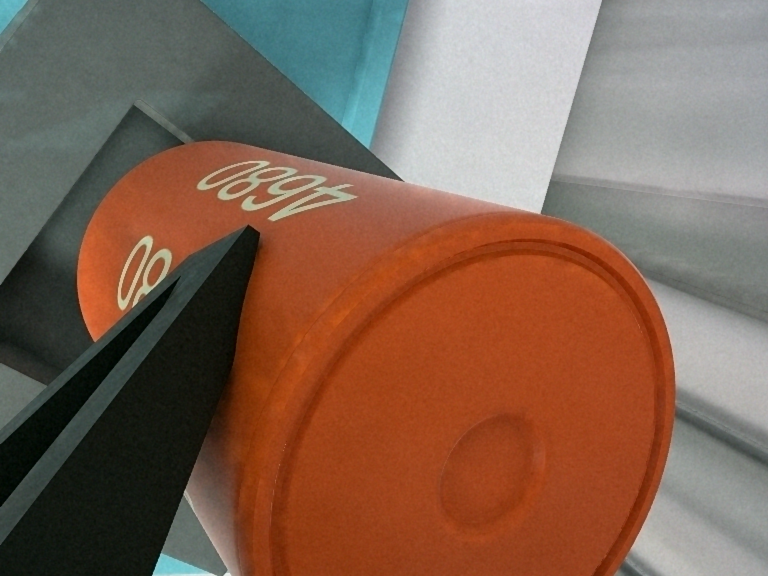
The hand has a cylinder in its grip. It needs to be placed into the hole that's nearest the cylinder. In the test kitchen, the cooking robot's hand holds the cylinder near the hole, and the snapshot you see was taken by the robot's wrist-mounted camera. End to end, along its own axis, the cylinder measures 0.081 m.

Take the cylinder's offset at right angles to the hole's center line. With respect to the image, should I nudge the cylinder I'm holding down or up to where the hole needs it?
down
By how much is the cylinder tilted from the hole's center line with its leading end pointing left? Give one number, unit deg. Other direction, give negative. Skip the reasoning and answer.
+1
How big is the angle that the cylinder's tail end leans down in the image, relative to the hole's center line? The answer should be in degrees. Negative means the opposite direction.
0
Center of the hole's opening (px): (172,293)
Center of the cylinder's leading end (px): (216,273)
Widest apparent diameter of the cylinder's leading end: 265 px
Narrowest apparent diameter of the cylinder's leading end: 248 px
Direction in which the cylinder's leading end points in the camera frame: [-0.49, -0.24, 0.84]
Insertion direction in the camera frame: [-0.48, -0.24, 0.85]
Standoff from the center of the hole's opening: 8.2 mm
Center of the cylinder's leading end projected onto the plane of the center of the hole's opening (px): (203,263)
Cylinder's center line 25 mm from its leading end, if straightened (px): (264,310)
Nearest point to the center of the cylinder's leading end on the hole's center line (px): (183,305)
